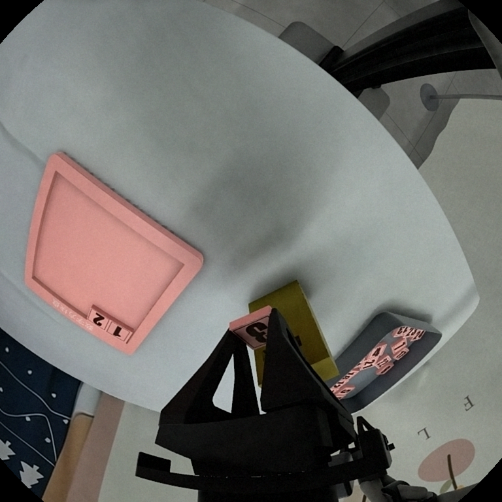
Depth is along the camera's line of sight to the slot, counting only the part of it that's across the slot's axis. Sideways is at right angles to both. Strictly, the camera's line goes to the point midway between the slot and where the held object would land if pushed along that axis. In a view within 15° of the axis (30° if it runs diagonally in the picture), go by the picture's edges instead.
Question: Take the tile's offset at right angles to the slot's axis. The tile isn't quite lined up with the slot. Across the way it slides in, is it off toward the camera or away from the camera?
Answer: toward

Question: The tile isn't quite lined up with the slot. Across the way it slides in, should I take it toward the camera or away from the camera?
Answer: away

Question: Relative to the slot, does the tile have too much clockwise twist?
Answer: Yes.

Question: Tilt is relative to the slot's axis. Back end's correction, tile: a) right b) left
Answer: a

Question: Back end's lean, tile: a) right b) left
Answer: b
